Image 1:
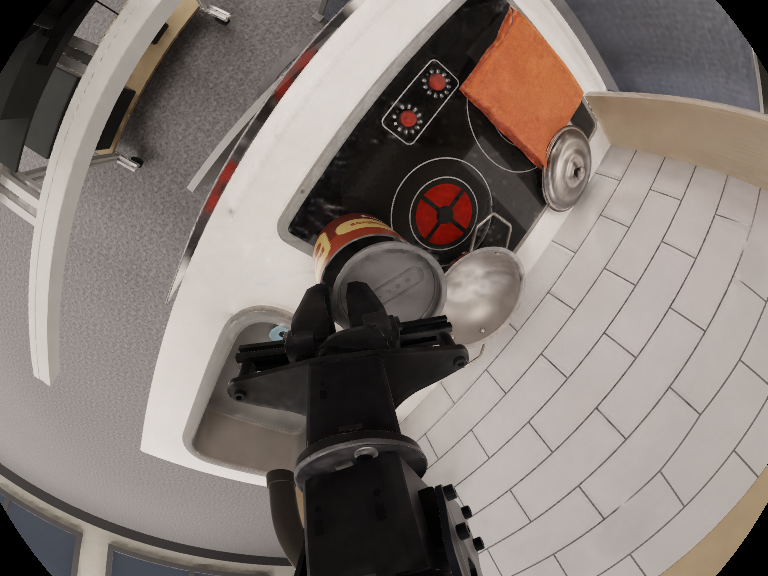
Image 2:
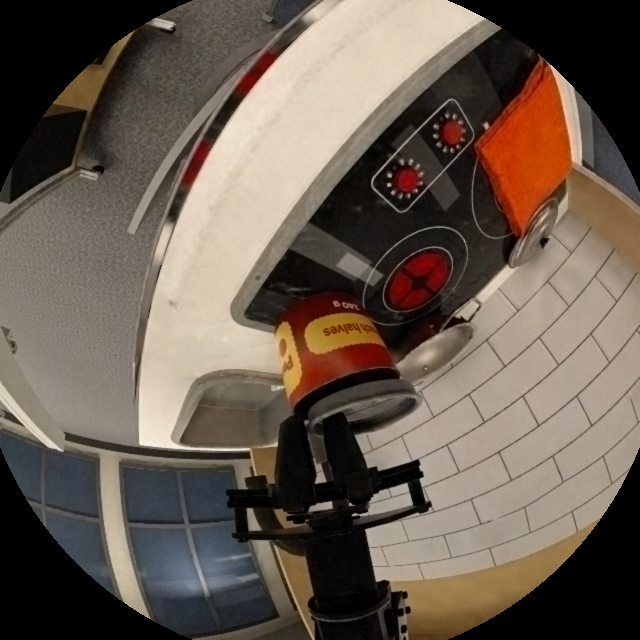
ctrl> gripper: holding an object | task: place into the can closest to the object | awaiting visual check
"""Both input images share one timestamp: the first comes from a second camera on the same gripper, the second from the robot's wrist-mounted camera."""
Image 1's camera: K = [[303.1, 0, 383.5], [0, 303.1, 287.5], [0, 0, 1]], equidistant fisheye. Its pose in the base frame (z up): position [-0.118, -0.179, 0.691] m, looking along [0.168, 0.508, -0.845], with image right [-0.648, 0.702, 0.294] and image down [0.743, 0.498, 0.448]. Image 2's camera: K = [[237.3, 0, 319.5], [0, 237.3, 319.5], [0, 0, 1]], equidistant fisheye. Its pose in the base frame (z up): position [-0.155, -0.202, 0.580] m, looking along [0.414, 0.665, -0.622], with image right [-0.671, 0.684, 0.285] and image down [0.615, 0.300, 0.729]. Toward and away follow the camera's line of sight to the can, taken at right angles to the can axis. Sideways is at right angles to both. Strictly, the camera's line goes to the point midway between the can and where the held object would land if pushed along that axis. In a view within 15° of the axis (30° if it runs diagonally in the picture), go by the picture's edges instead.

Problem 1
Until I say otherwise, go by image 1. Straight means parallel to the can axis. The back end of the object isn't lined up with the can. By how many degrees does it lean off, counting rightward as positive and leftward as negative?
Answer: -6°
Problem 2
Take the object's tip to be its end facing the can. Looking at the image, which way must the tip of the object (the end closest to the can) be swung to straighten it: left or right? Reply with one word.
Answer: left
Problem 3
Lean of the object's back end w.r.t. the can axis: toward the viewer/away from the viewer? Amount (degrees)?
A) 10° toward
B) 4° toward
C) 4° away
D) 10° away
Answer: B
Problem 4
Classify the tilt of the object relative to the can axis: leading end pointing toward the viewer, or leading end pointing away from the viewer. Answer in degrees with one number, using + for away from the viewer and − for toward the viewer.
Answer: 4
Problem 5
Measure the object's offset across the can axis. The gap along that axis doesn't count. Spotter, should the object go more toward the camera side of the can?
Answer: Yes
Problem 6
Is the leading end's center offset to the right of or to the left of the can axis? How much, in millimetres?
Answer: Right, 5 mm
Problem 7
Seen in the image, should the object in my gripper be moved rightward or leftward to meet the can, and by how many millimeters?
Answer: Leftward, 5 mm
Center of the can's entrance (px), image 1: (374, 286)
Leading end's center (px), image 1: (388, 291)
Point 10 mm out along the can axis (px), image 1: (379, 294)
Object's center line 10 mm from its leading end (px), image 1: (391, 299)
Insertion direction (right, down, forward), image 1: [-0.29, -0.45, 0.84]
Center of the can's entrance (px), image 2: (347, 398)
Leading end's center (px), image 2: (362, 404)
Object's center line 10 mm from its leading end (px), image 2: (366, 420)
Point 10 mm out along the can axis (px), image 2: (353, 414)
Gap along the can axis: 5 mm
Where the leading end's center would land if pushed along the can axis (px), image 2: (358, 396)
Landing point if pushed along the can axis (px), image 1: (385, 286)
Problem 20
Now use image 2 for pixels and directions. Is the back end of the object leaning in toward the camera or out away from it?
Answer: toward
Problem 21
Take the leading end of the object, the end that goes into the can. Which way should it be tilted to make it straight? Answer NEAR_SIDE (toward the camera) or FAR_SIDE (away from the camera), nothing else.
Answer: NEAR_SIDE
